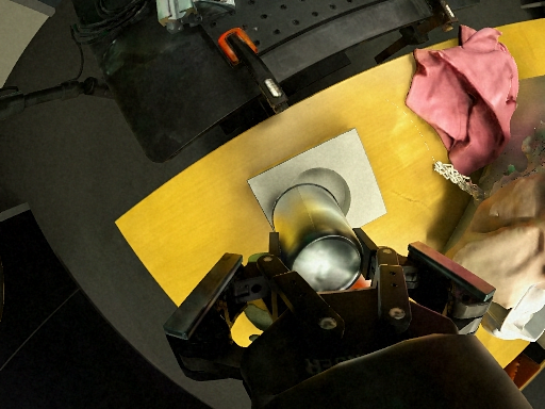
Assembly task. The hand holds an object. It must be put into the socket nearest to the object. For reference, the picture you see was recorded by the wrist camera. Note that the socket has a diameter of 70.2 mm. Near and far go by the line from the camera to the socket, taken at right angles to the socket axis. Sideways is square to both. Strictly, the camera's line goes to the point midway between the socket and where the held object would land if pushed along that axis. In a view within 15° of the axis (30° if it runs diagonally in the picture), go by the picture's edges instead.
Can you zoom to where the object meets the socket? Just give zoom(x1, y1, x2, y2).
zoom(220, 130, 400, 310)
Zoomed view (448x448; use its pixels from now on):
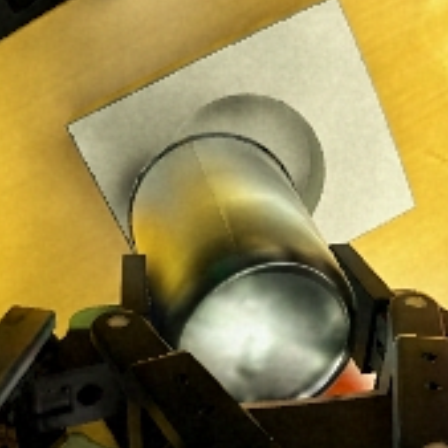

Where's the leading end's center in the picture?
(213, 215)

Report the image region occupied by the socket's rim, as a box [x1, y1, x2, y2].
[161, 94, 325, 256]

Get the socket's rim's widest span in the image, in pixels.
167 px

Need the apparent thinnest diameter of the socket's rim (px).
158 px

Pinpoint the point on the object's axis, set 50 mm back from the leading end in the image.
(236, 272)

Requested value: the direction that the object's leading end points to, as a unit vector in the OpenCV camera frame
[0.00, -0.29, 0.96]

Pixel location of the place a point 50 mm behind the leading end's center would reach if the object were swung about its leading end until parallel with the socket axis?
(237, 268)

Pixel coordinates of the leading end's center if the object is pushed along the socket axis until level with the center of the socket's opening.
(205, 197)

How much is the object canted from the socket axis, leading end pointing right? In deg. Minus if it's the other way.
+1

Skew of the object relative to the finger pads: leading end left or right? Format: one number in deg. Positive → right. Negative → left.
0
